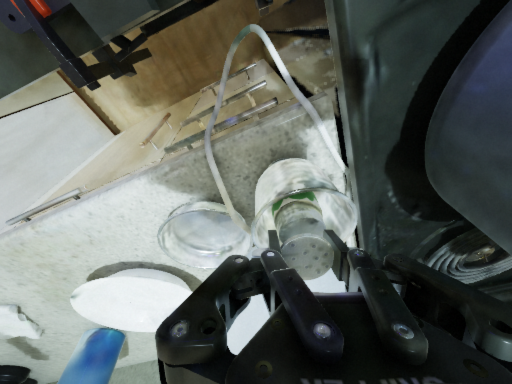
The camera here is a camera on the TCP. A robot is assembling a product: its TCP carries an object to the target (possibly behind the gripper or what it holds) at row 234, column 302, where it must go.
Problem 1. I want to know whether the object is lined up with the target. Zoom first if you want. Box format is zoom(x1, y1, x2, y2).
zoom(250, 170, 370, 290)
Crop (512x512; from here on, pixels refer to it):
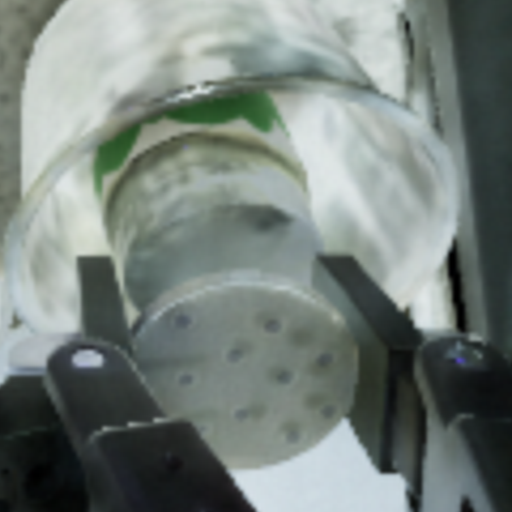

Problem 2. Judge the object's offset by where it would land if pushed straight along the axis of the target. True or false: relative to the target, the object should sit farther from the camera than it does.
True

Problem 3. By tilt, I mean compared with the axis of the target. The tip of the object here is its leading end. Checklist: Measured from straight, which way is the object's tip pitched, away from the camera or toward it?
The tip is pitched 16° away from the camera.

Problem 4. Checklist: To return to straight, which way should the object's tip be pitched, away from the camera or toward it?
The tip should be pitched 16° toward the camera.

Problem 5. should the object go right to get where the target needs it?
yes

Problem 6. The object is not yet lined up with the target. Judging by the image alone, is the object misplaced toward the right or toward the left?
Toward the left

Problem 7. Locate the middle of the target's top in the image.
(225, 275)

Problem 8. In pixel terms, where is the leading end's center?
(233, 364)

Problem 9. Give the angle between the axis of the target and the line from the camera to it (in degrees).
52

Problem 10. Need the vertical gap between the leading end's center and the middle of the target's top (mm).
28.4

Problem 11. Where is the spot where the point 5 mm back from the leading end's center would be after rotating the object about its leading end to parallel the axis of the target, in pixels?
(241, 390)
